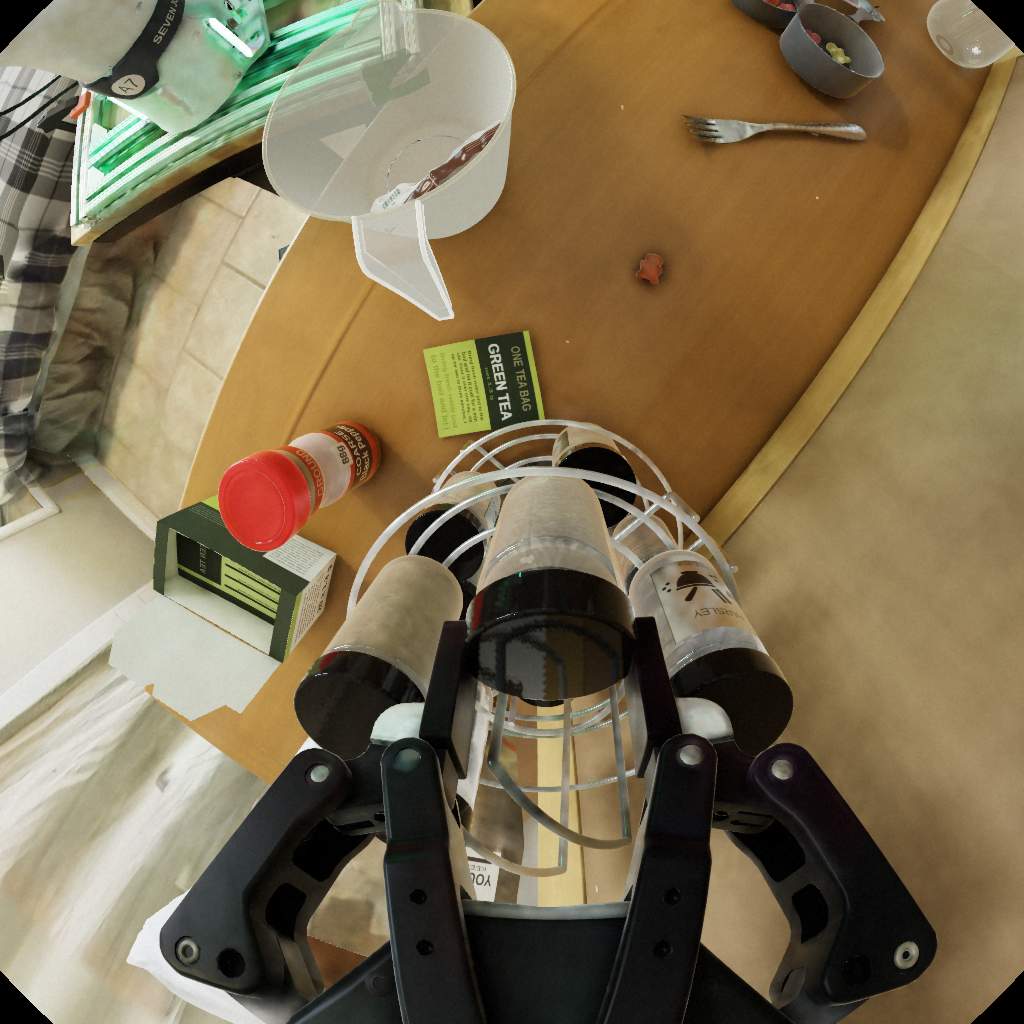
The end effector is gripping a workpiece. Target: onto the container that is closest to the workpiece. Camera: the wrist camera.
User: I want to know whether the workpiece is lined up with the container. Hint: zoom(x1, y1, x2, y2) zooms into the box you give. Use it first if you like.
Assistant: zoom(400, 420, 730, 750)
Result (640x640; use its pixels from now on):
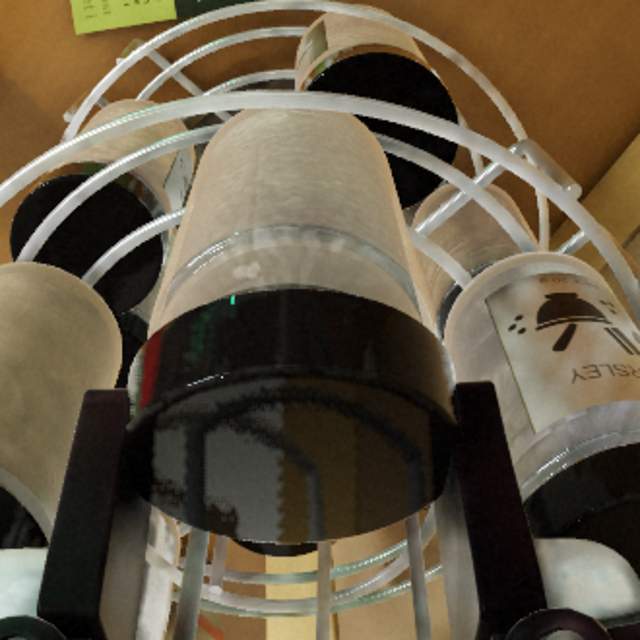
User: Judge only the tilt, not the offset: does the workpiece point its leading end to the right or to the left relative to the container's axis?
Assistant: left
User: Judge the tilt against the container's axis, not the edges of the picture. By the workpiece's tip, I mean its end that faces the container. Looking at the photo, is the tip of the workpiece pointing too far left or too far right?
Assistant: It's pointing too far left.
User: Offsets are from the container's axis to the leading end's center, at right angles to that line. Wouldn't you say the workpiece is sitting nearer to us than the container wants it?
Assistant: Yes
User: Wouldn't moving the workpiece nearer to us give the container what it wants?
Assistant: No
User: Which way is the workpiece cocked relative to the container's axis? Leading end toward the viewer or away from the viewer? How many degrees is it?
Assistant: toward, 22°
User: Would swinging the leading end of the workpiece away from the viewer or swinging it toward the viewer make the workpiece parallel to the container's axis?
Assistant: away
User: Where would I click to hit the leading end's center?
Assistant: (291, 394)
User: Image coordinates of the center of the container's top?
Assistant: (290, 362)
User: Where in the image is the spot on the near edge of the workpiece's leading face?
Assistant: (297, 287)
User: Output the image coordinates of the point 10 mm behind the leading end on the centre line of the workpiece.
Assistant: (292, 456)
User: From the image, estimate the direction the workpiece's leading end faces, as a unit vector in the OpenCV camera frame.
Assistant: [0.04, -0.67, 0.74]
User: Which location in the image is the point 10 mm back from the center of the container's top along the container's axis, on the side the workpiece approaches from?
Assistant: (289, 399)
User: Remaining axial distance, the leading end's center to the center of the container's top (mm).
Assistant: 10.1 mm
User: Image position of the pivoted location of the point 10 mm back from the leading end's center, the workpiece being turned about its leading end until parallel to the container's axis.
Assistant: (290, 436)
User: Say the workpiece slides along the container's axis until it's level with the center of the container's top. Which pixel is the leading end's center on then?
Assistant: (292, 357)
